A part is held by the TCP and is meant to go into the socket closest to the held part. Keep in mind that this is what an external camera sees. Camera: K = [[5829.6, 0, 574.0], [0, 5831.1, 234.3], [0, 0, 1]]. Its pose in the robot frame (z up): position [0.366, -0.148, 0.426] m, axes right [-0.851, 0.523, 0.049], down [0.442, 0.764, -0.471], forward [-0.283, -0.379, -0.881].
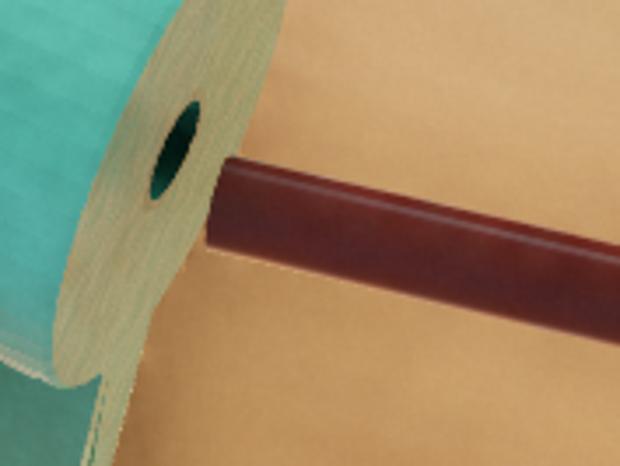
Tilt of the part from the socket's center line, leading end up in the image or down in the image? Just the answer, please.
Down
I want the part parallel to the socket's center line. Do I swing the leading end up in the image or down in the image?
Up
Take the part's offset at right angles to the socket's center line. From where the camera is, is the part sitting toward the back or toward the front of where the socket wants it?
front
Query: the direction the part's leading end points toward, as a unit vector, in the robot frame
[0.69, -0.72, -0.05]
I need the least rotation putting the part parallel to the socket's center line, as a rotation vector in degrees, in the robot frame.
[-2, -2, -11]
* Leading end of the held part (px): (218, 202)
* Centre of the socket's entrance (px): (175, 150)
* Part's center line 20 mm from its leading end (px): (509, 270)
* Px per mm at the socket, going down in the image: 14.9
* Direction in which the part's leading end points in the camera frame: [-0.97, -0.22, 0.12]
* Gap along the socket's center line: 0.48 cm
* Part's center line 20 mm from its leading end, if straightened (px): (489, 324)
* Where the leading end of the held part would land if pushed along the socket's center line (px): (153, 173)
